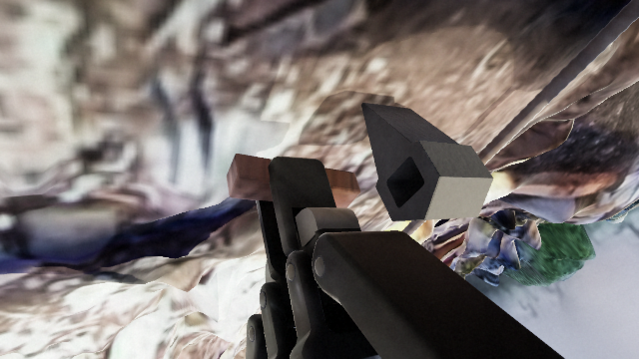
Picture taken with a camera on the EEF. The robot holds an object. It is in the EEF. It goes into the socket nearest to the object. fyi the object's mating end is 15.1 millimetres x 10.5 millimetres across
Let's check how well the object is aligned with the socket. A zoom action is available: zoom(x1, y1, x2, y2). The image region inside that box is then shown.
zoom(190, 80, 460, 350)
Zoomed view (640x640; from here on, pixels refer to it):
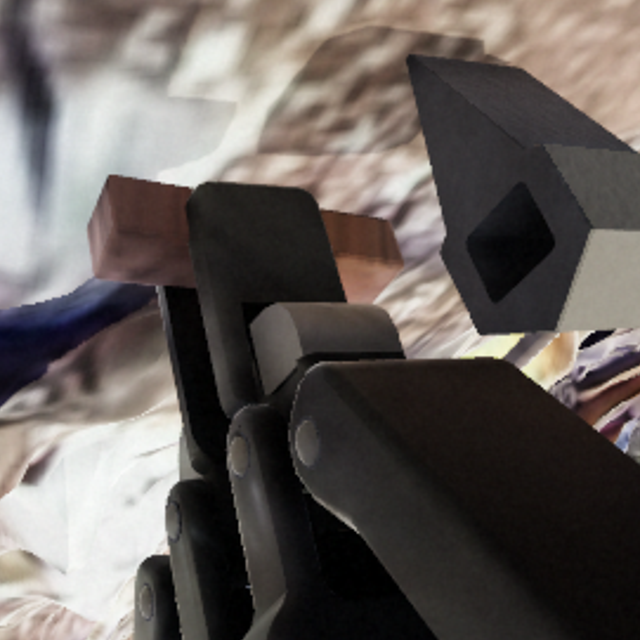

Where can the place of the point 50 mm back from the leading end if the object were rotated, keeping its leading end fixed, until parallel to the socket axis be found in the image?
(117, 266)

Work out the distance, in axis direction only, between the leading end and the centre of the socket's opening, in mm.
18 mm

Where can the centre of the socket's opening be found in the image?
(507, 243)

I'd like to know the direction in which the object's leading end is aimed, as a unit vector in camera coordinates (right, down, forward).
[0.87, 0.11, 0.47]

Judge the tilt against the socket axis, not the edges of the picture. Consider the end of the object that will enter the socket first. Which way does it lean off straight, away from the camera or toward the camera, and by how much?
Toward the camera, 4°

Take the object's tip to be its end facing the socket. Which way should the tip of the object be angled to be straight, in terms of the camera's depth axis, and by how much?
Away from the camera, 4°

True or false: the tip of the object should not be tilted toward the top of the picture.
False

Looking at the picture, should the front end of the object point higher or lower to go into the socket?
higher

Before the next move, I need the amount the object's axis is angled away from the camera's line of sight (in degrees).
57°

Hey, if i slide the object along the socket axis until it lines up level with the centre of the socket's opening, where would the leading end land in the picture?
(458, 265)

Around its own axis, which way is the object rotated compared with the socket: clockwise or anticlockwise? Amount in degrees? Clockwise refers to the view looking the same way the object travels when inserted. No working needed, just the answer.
Clockwise, 3°

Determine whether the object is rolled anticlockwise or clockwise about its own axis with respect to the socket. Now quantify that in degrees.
Clockwise, 3°

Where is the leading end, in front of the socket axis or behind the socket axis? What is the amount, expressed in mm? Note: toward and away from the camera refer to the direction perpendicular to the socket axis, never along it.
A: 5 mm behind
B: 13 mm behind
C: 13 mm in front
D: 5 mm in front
B

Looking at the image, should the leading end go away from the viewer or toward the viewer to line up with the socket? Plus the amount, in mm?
Toward, 13 mm

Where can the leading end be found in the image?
(382, 265)
